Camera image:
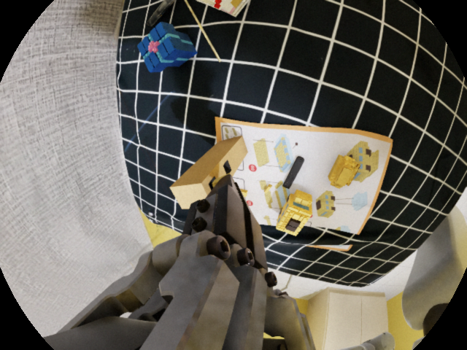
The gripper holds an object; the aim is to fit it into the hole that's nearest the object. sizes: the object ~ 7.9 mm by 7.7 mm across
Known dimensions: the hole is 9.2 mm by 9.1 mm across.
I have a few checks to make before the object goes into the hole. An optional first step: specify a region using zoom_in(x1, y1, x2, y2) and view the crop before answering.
zoom_in(170, 130, 270, 230)
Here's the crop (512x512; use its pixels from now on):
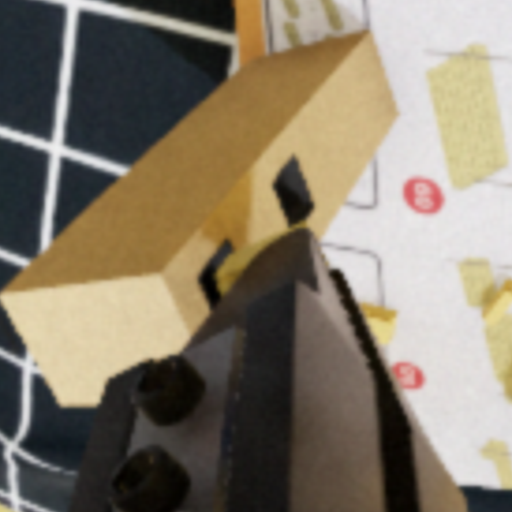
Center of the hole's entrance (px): (226, 287)
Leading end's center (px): (235, 292)
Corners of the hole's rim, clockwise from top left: (227, 240), (252, 296), (225, 336), (198, 278)
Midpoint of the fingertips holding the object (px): (301, 247)
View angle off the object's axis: 61 deg
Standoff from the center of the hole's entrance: 3.2 mm
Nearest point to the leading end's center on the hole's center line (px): (247, 285)
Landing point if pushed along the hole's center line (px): (214, 295)
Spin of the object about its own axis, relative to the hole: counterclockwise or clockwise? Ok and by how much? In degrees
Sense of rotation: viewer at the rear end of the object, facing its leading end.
Clockwise, 3 deg
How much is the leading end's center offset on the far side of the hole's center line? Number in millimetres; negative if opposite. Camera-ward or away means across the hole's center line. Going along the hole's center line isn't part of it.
-3.1
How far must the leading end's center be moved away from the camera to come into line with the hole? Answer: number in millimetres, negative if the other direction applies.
3.1
